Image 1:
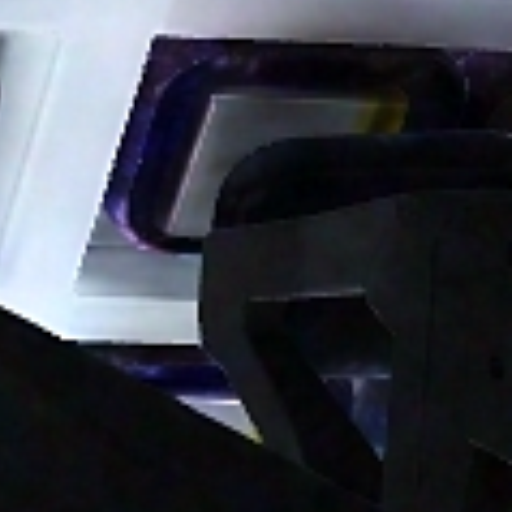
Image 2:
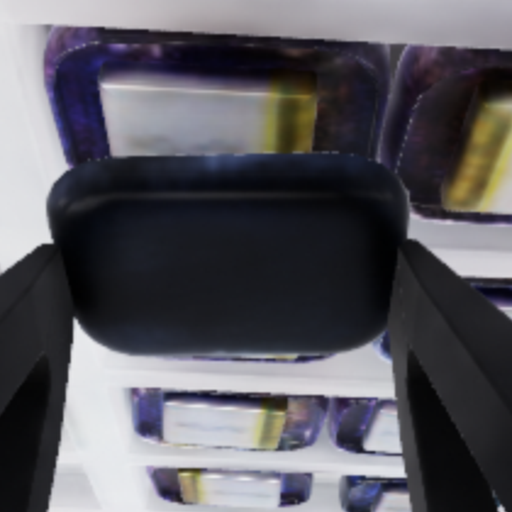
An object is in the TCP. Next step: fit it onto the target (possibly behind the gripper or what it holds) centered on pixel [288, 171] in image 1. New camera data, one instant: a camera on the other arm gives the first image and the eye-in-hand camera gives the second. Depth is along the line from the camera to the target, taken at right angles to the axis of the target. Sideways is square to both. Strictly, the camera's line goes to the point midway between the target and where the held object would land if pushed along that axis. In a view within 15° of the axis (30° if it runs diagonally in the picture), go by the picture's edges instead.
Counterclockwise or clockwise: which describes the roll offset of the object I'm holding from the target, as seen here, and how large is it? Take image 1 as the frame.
Counterclockwise, 4°.
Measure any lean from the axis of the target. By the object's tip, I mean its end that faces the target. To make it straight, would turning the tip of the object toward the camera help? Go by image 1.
Yes
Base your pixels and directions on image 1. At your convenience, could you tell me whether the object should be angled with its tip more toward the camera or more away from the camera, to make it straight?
Toward
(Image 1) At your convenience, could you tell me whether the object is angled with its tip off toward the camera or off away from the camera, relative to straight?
Away
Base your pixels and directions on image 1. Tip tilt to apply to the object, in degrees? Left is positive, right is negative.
-8°
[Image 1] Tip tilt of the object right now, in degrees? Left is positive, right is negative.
+8°
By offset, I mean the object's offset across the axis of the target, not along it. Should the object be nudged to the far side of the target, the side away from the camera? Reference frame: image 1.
No
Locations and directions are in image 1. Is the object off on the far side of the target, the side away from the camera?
Yes
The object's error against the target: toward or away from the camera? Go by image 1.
Away
